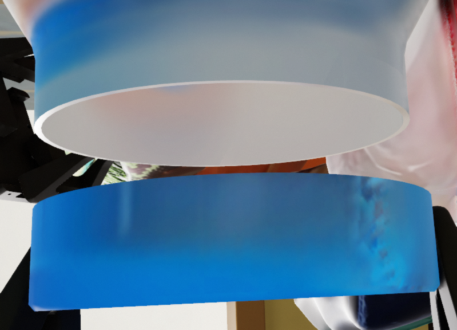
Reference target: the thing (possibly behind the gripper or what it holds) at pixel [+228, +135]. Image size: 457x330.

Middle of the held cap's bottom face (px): (238, 211)
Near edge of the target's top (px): (224, 79)
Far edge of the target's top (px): (230, 166)
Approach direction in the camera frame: [-0.05, -0.98, 0.17]
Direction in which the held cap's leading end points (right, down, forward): [-0.05, -0.98, 0.21]
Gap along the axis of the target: 14.8 mm
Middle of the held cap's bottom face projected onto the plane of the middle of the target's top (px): (235, 141)
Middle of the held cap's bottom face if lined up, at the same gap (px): (230, 209)
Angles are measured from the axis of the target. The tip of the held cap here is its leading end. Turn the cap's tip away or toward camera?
toward
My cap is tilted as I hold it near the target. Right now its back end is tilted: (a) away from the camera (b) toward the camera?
b
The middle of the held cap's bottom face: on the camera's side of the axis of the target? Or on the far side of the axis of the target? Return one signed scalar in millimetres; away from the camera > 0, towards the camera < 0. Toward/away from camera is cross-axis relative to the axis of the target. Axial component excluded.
+5.4
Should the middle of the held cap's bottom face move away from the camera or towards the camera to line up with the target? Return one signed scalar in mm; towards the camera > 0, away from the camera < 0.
+5.4
